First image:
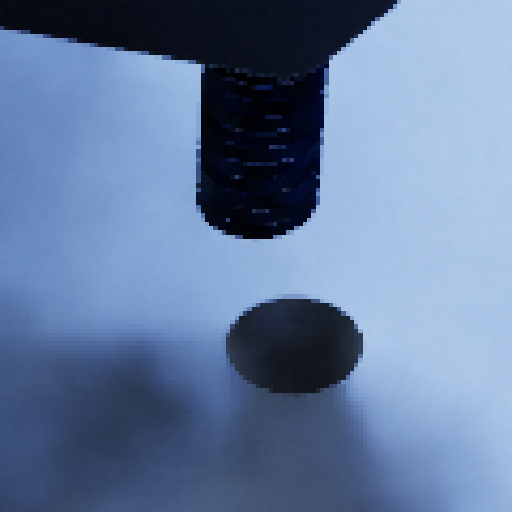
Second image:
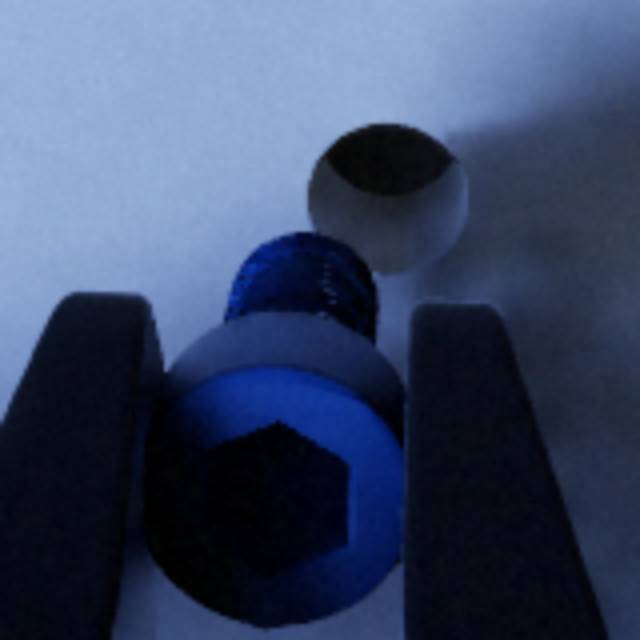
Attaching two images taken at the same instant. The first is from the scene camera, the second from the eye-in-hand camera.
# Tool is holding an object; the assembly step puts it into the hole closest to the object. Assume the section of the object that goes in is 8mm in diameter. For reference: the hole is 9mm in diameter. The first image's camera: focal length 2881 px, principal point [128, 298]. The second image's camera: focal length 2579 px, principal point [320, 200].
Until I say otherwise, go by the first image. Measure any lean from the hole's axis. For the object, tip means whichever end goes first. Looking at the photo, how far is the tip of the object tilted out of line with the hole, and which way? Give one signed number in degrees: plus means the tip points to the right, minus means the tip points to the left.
-3°
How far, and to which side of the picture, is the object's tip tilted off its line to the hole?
3° to the left
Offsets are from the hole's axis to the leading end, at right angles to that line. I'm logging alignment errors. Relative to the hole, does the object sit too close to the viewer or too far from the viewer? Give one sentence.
It sits too far from the viewer.
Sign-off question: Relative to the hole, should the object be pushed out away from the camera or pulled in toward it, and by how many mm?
In toward the camera, 5 mm
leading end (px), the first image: [257, 201]
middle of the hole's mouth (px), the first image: [294, 343]
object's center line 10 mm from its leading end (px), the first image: [263, 84]
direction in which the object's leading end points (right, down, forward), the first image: [-0.01, 0.72, 0.69]
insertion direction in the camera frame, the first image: [0.04, 0.72, 0.69]
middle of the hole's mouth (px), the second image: [387, 200]
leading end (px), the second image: [304, 299]
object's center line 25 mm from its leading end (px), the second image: [277, 472]
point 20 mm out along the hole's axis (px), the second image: [384, 329]
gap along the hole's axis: 9 mm
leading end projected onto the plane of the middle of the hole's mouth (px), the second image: [310, 246]
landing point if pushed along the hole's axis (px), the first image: [258, 295]
